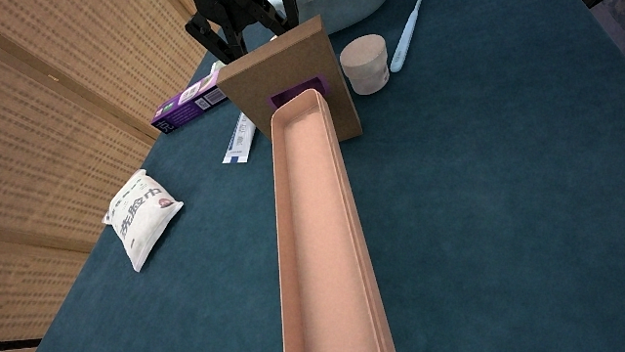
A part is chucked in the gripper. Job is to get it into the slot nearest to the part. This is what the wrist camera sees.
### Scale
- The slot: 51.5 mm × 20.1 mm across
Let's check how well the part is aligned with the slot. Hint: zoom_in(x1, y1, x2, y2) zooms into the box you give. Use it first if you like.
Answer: zoom_in(170, 0, 470, 300)
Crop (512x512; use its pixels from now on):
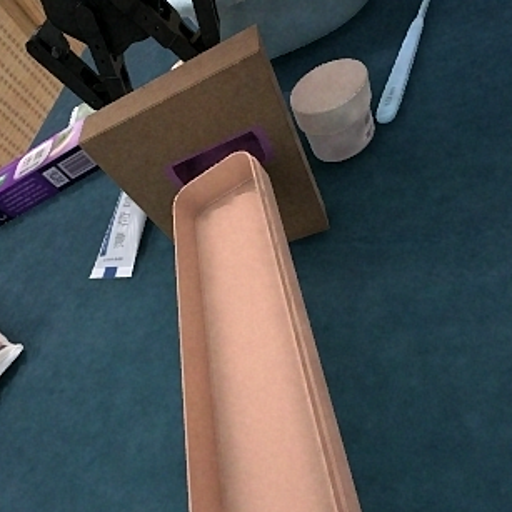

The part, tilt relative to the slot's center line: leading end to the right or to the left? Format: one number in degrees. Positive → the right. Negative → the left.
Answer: -5.3

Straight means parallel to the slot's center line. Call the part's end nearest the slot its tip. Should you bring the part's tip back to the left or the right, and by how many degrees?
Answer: The right, 5.3°

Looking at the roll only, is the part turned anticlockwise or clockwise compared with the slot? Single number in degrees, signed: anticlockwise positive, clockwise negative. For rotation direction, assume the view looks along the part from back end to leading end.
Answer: 8.2

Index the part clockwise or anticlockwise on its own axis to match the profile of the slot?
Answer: clockwise

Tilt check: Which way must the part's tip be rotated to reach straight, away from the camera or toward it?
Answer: The tip must be rotated 1.7° toward the camera.

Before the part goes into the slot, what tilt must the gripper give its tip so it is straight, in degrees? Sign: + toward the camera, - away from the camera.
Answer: +1.7°

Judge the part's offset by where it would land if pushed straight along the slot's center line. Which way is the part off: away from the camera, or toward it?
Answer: toward

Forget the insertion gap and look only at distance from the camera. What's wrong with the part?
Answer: Too close to the camera.

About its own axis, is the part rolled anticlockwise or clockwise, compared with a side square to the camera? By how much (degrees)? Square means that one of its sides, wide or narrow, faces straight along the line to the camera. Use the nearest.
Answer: 29.0° anticlockwise

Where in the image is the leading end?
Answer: (218,179)

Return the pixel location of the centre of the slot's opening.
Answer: (218,163)

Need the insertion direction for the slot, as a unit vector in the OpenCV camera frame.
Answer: [-0.05, -0.85, 0.52]

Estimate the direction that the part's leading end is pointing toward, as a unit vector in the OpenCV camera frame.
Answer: [-0.14, -0.83, 0.54]

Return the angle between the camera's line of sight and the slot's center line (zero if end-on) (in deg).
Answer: 38.1

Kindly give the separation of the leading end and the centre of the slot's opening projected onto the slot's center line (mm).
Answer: 18.8

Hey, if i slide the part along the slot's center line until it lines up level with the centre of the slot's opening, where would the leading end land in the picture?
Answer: (217,156)
